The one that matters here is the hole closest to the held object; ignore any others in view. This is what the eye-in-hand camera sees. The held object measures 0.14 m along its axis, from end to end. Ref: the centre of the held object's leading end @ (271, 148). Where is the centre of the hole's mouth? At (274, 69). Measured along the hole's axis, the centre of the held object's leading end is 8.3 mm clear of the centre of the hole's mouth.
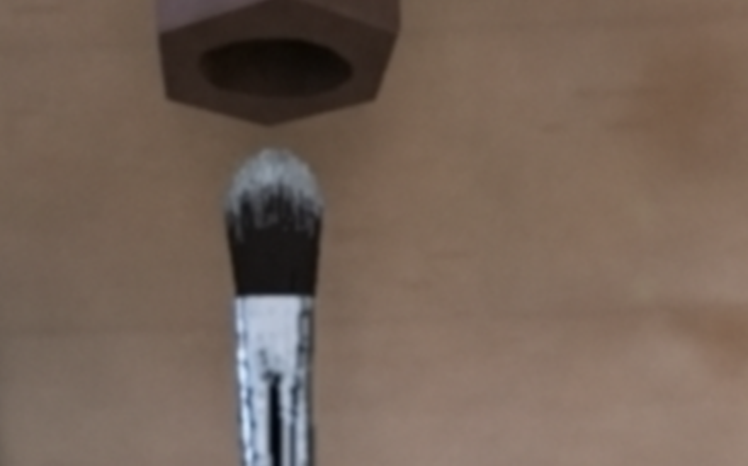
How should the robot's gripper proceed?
Swing the held object's tail end 8° to the near side, pivoting on its leading end. Then slide it straight in.
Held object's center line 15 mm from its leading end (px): (274, 297)
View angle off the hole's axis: 62°
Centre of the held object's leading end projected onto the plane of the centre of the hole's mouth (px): (270, 69)
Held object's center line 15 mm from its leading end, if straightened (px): (273, 293)
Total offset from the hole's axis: 0.5 mm
